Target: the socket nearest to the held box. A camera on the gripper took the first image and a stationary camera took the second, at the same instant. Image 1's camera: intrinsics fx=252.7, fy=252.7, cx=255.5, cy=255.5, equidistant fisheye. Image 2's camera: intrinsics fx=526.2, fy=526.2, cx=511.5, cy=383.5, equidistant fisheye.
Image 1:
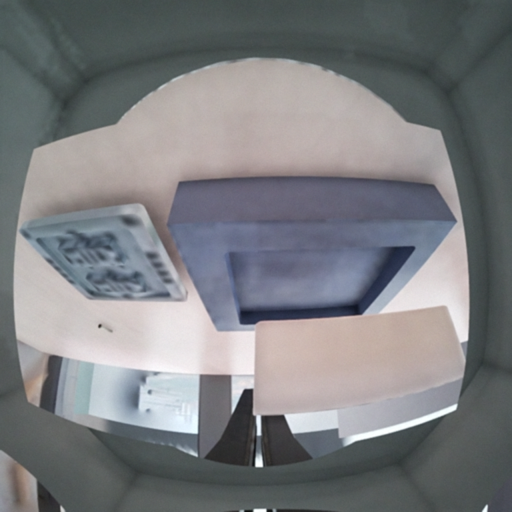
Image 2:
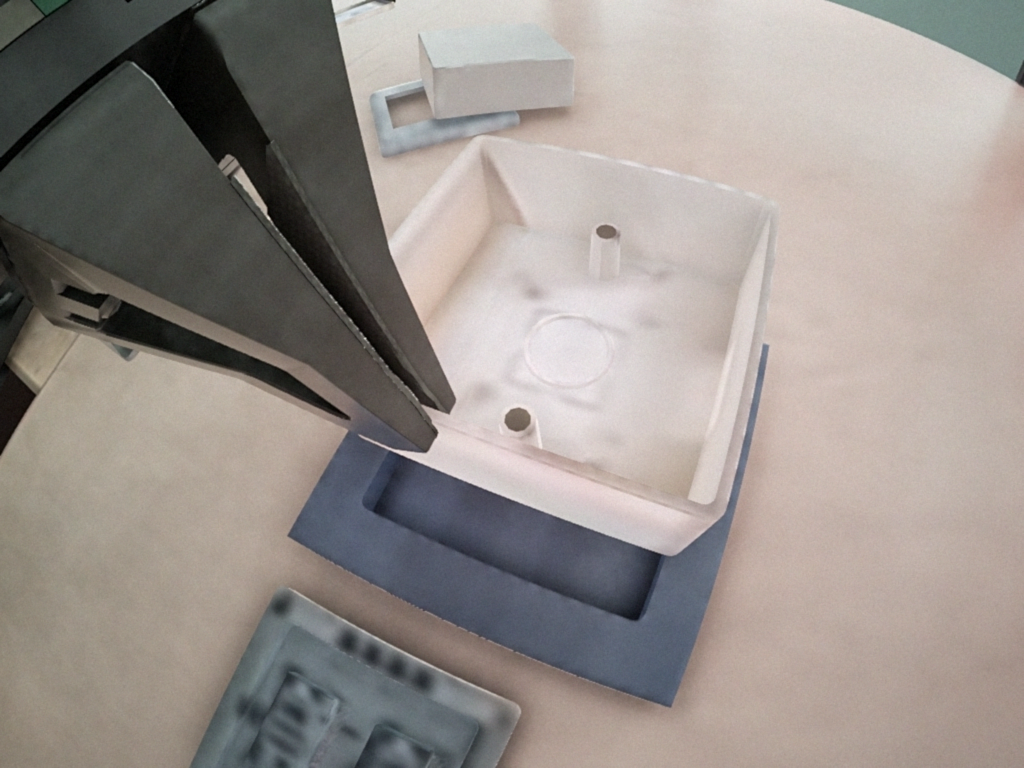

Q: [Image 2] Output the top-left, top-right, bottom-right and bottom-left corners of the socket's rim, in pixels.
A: [483, 291], [720, 364], [641, 623], [358, 505]
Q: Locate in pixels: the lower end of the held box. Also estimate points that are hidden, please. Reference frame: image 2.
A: [568, 353]
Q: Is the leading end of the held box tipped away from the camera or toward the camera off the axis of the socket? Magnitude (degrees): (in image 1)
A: away, 0.9°
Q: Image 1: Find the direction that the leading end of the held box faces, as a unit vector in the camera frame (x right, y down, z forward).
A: [-0.01, -0.81, 0.58]
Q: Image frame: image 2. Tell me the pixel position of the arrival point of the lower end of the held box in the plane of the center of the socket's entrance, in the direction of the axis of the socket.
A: [566, 407]
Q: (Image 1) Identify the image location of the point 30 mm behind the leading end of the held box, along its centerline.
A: [344, 401]
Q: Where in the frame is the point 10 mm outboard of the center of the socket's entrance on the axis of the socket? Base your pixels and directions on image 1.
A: [315, 312]
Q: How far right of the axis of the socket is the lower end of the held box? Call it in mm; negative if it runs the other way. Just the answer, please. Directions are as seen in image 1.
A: 9.3
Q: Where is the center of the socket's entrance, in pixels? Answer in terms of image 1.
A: [313, 295]
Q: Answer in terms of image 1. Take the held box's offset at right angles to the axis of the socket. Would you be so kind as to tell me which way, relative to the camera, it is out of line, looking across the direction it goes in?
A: Away from the camera
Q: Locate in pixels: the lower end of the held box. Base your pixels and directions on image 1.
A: [338, 345]
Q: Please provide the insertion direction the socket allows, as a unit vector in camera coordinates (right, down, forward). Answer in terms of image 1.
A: [-0.03, -0.82, 0.57]
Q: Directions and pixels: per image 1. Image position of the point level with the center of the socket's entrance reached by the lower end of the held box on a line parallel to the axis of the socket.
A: [330, 295]
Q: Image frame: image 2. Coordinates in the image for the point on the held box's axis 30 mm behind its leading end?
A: [568, 275]
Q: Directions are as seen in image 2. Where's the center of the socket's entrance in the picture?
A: [551, 433]
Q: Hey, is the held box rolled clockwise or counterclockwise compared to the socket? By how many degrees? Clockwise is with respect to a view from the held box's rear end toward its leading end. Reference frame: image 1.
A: 0.0°
